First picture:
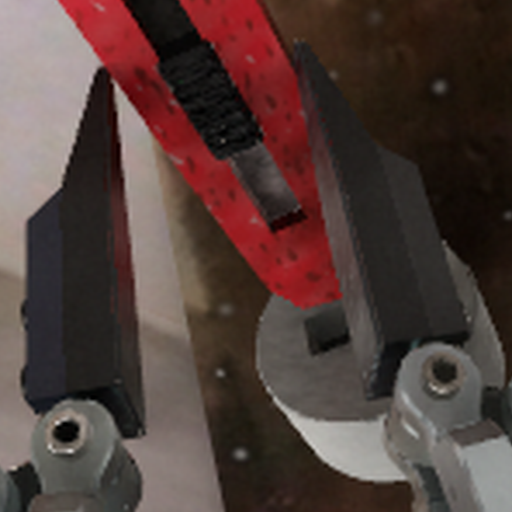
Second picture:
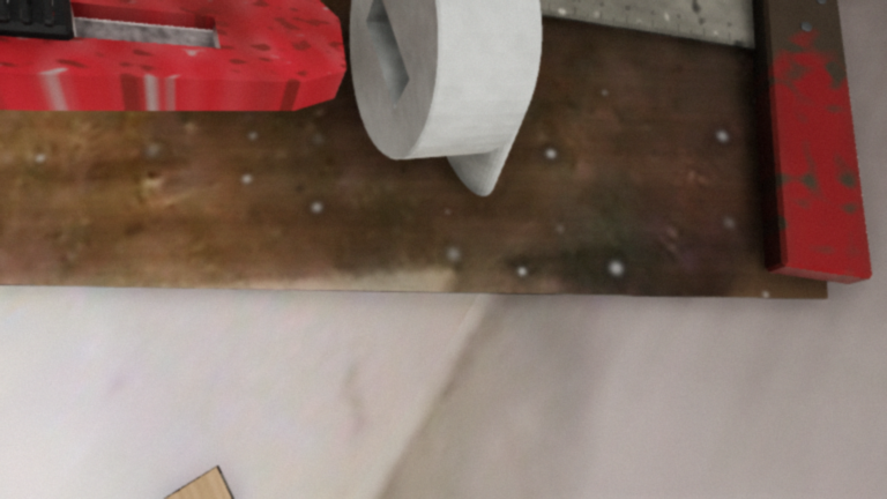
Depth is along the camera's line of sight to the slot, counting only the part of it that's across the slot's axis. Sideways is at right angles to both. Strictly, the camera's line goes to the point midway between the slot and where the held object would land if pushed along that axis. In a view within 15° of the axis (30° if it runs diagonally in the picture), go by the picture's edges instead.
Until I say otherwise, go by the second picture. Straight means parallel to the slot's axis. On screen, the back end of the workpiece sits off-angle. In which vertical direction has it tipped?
Up

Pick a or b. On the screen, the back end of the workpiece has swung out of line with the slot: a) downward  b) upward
b

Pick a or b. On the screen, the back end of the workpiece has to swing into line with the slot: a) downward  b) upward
a

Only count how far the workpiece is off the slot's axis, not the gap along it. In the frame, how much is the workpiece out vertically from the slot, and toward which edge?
1 mm, toward the bottom edge

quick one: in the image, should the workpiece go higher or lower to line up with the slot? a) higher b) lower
a

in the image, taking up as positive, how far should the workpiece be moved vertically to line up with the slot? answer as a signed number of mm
+1 mm

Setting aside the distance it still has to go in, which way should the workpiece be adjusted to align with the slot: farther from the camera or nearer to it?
Nearer

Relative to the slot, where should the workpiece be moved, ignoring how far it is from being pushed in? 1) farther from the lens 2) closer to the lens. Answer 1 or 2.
2

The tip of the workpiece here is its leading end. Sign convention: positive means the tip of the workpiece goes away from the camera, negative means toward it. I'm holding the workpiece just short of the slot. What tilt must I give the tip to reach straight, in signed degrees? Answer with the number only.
-1.9
